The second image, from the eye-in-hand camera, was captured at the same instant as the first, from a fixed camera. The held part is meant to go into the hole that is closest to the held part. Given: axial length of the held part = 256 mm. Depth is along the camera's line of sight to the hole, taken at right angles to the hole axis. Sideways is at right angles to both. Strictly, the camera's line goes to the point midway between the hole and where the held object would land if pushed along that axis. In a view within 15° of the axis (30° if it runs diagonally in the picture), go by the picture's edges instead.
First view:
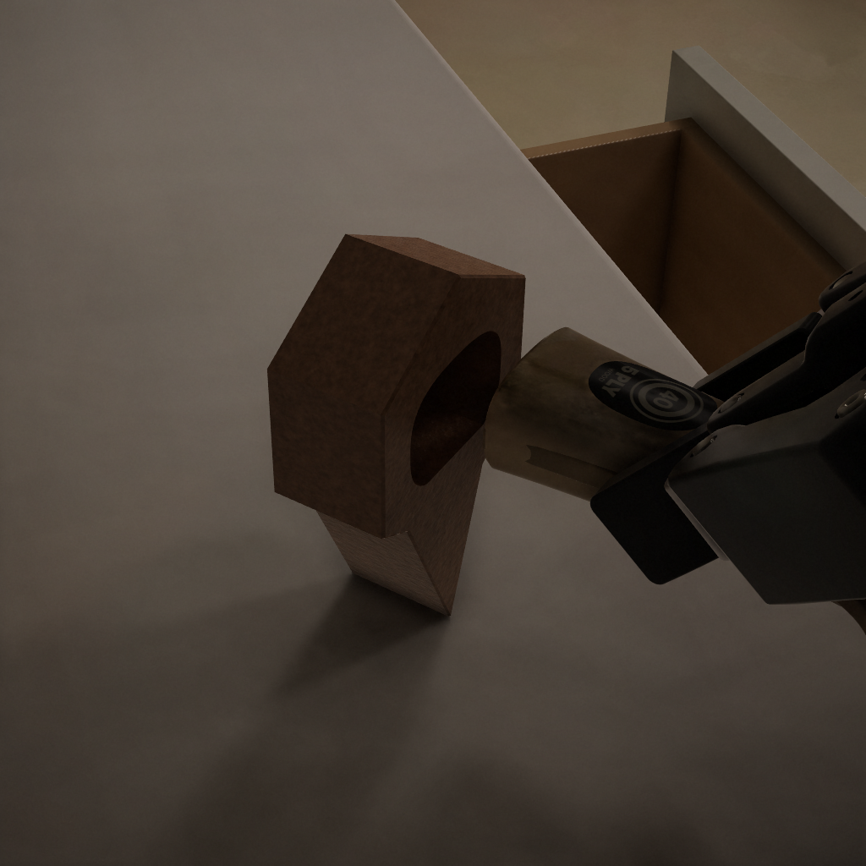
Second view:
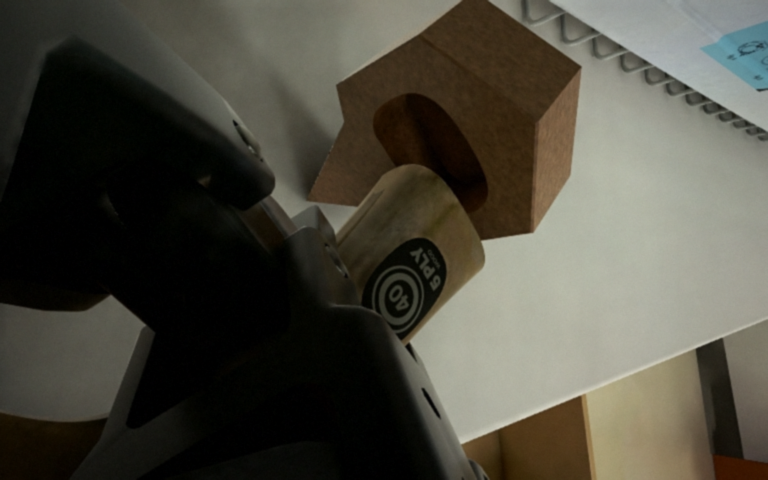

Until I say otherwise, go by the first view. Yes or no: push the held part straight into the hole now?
No. Tilt the held part's tail end 2 degrees up in the image and 3 degrees away from the camera, pivoting on its leading end. Move the held part 7.4 mm down in the image and 11.0 mm towards the camera. Then slide it straight in.
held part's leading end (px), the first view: (525, 392)
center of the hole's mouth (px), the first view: (457, 404)
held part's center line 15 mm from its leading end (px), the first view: (587, 419)
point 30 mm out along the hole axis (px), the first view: (588, 456)
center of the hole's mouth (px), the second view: (431, 158)
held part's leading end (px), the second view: (435, 220)
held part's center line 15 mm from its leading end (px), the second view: (402, 254)
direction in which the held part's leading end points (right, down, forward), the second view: [0.58, -0.56, 0.59]
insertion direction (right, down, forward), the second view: [0.55, -0.62, 0.56]
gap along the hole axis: 8.5 mm
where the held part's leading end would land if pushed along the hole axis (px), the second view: (451, 201)
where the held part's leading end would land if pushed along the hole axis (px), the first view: (489, 378)
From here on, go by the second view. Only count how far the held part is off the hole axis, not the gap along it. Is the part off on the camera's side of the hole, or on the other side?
the other side
